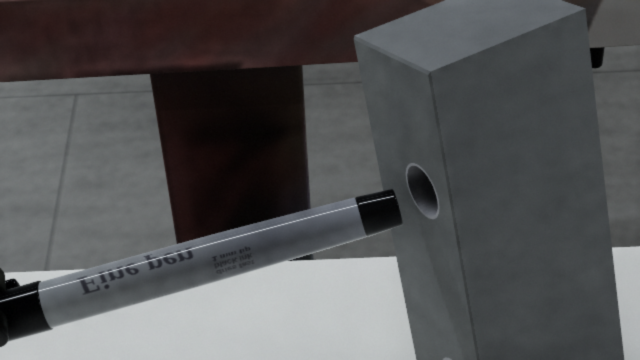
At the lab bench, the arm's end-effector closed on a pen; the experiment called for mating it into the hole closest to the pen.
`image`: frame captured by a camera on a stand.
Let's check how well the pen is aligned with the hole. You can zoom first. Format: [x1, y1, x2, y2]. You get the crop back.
[230, 100, 480, 350]
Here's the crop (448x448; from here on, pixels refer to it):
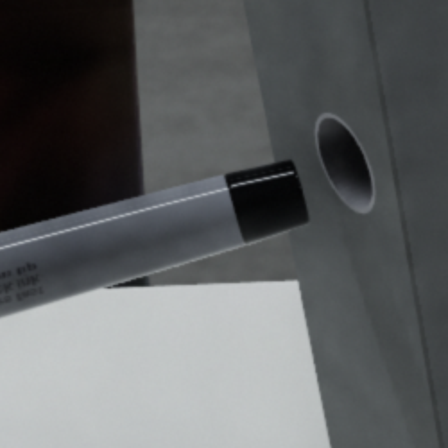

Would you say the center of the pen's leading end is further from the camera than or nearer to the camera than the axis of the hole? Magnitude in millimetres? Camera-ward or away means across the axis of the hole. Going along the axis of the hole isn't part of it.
5.8 mm further

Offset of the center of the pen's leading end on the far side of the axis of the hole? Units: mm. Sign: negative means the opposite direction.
+5.8

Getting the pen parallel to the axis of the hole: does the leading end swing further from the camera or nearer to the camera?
further

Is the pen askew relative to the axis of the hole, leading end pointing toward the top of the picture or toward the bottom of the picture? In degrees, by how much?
8° down

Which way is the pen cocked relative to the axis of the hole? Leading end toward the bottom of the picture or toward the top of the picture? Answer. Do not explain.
down
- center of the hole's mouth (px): (344, 163)
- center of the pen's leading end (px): (303, 190)
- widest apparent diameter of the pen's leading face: 68 px
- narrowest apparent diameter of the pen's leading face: 3 px
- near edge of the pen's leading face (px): (304, 188)
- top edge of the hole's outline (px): (324, 118)
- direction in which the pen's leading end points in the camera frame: [0.96, -0.27, 0.00]
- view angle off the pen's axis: 87°
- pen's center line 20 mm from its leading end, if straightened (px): (171, 249)
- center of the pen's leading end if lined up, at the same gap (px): (316, 176)
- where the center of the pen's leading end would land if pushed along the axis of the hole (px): (331, 178)
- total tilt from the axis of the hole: 22°
